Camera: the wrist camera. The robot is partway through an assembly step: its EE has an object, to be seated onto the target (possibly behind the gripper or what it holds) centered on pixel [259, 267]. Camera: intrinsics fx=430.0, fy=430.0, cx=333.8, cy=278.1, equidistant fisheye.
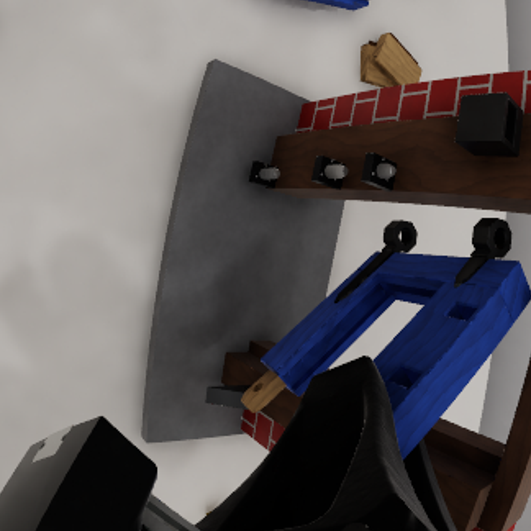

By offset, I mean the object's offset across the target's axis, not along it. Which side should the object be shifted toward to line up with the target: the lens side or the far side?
the far side

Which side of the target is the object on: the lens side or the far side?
the lens side

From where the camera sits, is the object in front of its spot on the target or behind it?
in front

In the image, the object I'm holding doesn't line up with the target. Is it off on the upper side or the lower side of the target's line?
lower

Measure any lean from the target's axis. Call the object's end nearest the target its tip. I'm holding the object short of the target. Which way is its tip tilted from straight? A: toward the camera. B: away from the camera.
B
